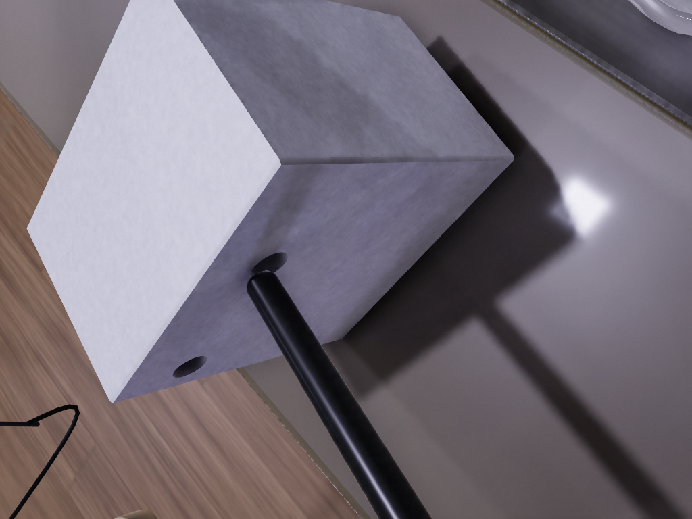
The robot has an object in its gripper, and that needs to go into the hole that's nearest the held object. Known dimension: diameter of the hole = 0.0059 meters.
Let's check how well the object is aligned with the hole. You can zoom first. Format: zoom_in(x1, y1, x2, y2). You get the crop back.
zoom_in(180, 230, 400, 450)
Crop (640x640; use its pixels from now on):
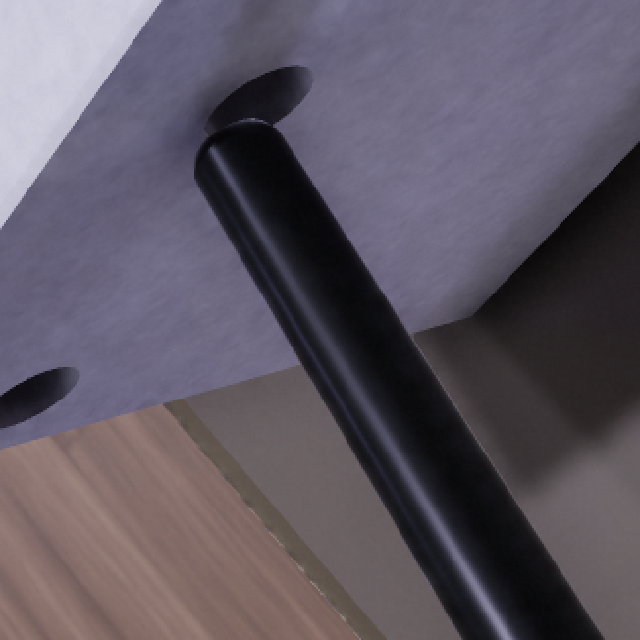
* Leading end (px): (229, 142)
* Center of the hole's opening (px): (259, 104)
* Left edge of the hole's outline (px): (205, 137)
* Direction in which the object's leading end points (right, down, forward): [-0.51, -0.72, 0.47]
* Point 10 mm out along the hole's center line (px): (365, 275)
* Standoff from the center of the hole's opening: 1 mm
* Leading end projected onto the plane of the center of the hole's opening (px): (217, 123)
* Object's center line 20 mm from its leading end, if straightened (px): (449, 505)
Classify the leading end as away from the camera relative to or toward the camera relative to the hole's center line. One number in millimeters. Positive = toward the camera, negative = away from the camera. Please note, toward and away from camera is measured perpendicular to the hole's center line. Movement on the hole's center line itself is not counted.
1
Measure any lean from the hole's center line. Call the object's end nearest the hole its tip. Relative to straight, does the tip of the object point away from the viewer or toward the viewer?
away
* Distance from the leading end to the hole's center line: 2 mm
